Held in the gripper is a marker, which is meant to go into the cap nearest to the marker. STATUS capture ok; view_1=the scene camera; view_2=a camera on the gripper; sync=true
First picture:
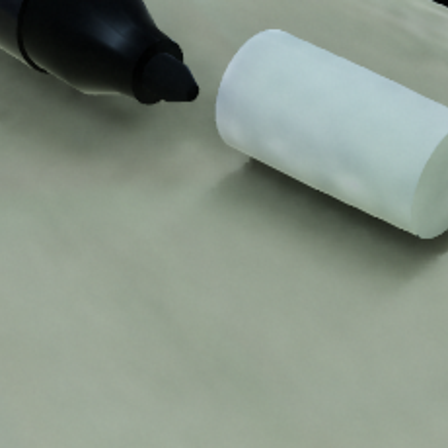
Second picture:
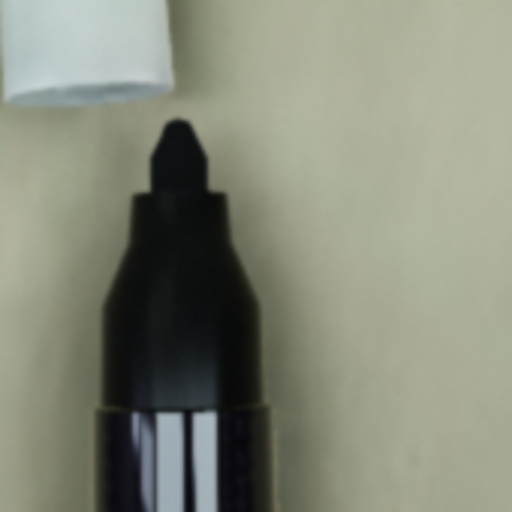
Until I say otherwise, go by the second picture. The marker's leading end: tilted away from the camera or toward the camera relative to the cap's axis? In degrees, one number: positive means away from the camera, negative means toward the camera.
+1
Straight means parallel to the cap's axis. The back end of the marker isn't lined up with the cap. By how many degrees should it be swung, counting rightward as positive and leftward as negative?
+4°
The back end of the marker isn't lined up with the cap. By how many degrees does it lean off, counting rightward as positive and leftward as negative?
-4°
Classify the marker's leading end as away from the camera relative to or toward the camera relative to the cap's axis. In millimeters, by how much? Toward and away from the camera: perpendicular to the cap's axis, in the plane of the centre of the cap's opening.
2.4 mm toward
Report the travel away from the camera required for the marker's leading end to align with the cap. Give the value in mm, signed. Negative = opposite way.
+2.4
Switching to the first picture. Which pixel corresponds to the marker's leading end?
[195, 94]
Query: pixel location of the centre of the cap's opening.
[258, 89]
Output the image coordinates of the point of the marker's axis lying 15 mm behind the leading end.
[109, 43]
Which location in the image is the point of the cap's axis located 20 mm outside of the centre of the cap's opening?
[137, 32]
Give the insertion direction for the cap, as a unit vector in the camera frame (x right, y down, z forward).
[0.75, 0.45, -0.49]
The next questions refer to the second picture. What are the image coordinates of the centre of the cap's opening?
[89, 94]
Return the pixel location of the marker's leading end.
[178, 117]
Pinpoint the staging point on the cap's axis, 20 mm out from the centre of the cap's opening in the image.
[105, 334]
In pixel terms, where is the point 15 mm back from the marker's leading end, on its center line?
[181, 301]
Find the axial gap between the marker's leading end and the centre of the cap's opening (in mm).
2.8
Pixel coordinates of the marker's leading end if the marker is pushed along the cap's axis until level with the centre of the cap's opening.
[175, 84]
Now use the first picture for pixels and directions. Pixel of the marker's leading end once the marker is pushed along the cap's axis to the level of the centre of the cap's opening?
[213, 103]
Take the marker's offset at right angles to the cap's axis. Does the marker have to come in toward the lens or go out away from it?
out
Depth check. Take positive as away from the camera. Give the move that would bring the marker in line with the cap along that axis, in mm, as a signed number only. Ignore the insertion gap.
+6.8
